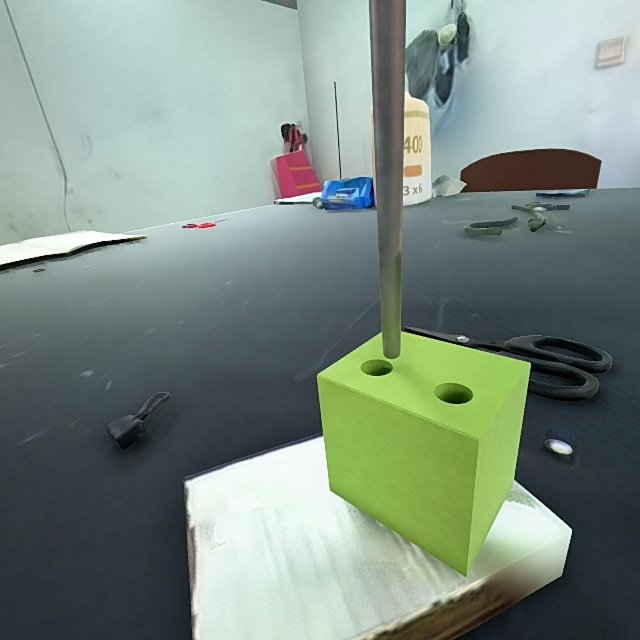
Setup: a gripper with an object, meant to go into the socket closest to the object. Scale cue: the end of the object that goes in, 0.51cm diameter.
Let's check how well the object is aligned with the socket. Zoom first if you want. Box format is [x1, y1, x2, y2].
[320, 230, 470, 380]
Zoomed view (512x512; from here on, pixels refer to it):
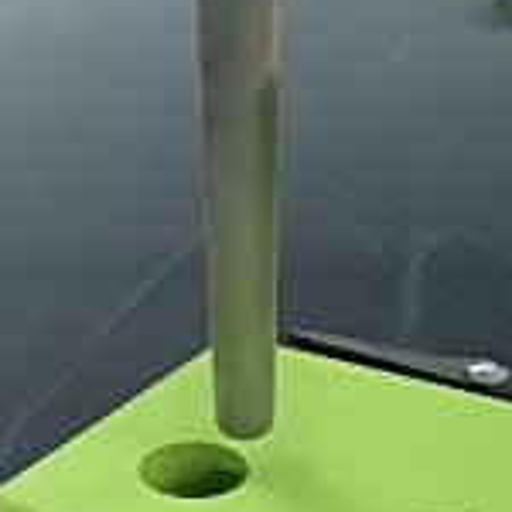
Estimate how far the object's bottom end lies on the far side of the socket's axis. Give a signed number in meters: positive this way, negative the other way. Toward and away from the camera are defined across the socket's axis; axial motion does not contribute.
0.0031
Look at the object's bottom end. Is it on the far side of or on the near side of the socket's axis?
far side
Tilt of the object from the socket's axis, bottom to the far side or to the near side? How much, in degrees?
far side, 24°
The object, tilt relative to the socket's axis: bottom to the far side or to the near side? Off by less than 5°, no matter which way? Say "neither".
far side
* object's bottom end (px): (244, 417)
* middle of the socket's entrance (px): (193, 469)
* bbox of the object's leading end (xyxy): [214, 394, 274, 441]
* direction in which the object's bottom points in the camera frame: [0.15, 0.68, 0.72]
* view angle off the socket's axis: 59°
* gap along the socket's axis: 0.0030 m
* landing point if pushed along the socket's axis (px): (245, 449)
